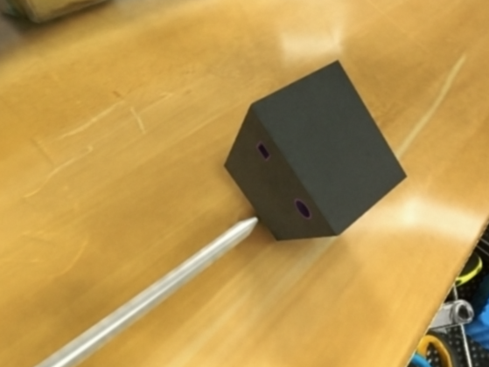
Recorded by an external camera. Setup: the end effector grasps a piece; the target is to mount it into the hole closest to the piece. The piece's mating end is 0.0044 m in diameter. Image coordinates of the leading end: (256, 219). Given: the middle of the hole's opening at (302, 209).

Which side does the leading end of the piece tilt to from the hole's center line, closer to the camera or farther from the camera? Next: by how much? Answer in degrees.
9 deg farther
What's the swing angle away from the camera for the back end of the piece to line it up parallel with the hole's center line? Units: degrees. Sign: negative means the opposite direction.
9
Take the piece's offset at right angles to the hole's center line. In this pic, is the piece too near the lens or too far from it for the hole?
Too near
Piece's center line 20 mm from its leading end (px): (193, 266)
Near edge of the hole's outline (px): (306, 206)
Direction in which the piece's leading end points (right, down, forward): [0.66, -0.56, 0.50]
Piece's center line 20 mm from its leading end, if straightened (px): (191, 265)
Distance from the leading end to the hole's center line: 6.1 mm
